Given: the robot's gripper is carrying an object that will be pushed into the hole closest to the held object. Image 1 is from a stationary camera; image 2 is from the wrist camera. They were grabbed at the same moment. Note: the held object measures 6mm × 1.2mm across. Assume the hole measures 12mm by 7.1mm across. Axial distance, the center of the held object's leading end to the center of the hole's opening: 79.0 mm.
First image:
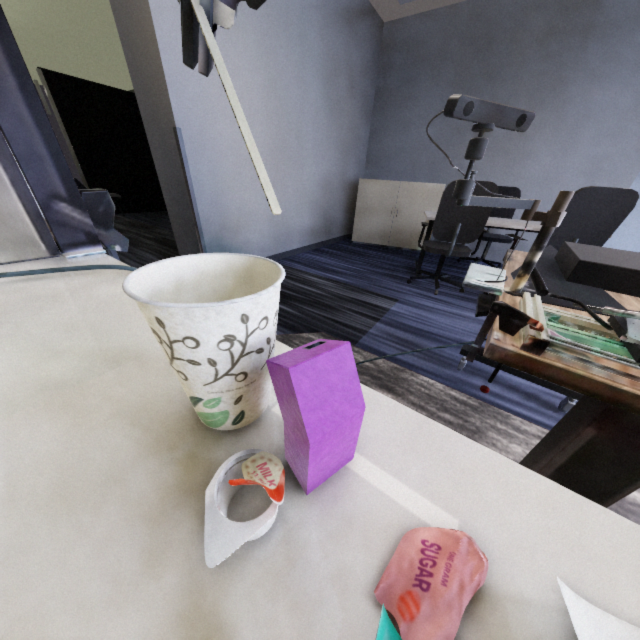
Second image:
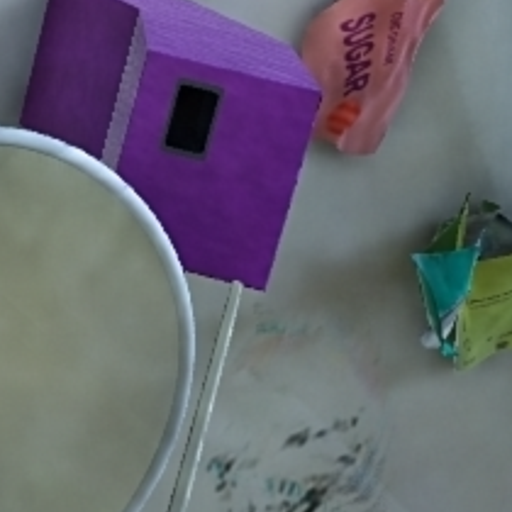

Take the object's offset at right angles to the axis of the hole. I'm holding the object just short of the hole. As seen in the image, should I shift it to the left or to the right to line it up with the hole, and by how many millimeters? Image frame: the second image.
To the right, 1.0 mm

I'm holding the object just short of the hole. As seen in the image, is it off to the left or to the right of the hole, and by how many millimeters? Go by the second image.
To the left, 1.0 mm

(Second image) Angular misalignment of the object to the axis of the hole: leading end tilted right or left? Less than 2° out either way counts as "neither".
Right

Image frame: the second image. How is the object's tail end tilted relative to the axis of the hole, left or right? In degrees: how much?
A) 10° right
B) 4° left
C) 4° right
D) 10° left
D

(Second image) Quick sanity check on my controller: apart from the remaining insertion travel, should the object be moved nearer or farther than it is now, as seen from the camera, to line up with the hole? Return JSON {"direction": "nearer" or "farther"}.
{"direction": "nearer"}

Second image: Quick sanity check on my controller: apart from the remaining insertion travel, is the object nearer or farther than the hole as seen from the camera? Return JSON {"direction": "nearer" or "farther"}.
{"direction": "farther"}

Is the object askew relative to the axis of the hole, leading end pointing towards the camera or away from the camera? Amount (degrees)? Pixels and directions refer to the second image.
5° away
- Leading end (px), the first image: (277, 214)
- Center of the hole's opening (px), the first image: (314, 345)
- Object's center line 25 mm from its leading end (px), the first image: (262, 174)
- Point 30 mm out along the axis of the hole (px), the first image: (302, 297)
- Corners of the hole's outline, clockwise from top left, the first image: (303, 347), (319, 341), (325, 342), (309, 348)
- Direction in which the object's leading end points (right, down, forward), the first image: [0.36, 0.93, -0.03]
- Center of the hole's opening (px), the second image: (191, 119)
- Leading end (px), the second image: (234, 298)
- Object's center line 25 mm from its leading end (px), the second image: (211, 382)
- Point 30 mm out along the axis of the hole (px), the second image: (205, 168)
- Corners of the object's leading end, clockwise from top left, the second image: (233, 275), (243, 278), (234, 321), (224, 319)
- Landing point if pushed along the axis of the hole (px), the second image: (187, 127)
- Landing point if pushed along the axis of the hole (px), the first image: (312, 345)

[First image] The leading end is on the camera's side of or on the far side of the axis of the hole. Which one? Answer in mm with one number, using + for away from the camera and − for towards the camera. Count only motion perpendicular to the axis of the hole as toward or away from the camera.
-0.5

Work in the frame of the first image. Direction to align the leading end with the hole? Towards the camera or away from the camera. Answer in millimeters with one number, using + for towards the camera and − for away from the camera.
-0.5
